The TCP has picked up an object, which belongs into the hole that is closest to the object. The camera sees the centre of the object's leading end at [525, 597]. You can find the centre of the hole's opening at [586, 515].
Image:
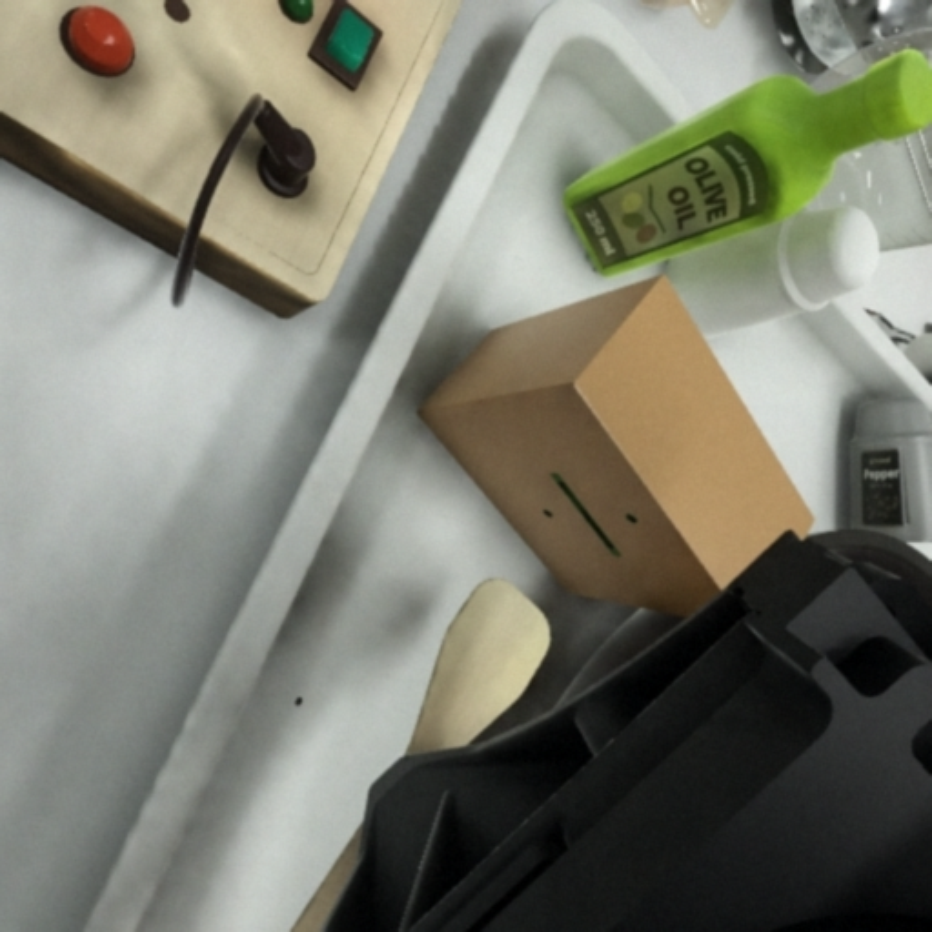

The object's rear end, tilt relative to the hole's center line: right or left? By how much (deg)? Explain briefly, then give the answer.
Leading end at [525, 597]
50 mm back along its center line: [427, 752]
If it were straight, that would be at [415, 746]
The difference has a component of 12.7 px right
At about 4.0 px/mm, that's 12.7 / 4.0 = 3.2 mm
Its rear end leans asin(3.2 / 50) = 4° that way, so its leading end points left
So: Right, 4 degrees

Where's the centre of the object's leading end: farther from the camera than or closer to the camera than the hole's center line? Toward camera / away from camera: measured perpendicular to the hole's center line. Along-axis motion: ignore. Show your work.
Leading end at [525, 597], hole at [586, 515]
Gap along the axis ≈ 31.1 mm
Pushed straight in, it lands at [583, 518]
Its miss has a component of 3.7 px farther from the camera
Scale that way ≈ 1.44 px/mm
Offset = 3.7 / 1.44 = 2.6 mm
So: Farther

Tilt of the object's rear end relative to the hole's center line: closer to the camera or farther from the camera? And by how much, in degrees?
Closer, 6 degrees

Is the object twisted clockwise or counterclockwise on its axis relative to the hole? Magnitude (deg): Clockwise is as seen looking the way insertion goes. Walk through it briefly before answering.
Across its leading end, its midline runs from [501, 574] to [549, 619]
Matched to the hole, that would run from [505, 574] to [545, 619]
So it's rolled about 11° counterclockwise
So: Counterclockwise, 11 degrees

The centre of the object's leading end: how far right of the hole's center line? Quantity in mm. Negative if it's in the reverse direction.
-0.3

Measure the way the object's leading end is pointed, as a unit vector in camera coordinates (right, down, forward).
[0.54, -0.69, 0.49]

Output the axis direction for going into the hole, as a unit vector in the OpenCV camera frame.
[0.60, -0.70, 0.39]

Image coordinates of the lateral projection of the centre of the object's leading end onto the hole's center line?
[527, 595]

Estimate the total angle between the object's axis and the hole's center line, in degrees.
7 degrees
